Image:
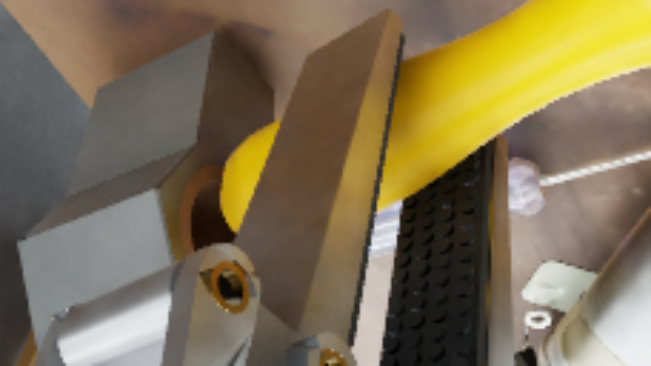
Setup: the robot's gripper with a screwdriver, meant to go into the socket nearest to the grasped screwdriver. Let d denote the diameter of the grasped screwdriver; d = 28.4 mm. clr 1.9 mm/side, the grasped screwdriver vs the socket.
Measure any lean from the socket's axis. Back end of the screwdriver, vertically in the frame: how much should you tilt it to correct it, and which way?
7°, down

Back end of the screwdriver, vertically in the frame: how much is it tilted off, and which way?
7°, up

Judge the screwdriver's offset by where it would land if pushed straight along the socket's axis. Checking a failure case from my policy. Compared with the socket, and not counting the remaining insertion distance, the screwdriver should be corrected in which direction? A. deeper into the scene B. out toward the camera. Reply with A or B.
B

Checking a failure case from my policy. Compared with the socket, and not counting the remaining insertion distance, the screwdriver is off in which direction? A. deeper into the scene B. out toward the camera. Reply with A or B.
A

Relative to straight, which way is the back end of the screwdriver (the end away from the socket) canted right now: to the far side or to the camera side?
Camera side

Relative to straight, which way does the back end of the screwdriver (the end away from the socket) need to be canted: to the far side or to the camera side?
Far side

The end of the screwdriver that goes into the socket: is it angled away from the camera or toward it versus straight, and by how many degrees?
Away from the camera, 7°

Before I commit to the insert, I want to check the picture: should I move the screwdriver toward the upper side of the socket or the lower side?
Move it toward the lower side in the picture.

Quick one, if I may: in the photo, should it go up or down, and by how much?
Down, 7.5 mm

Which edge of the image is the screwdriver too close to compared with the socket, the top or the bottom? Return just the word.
top
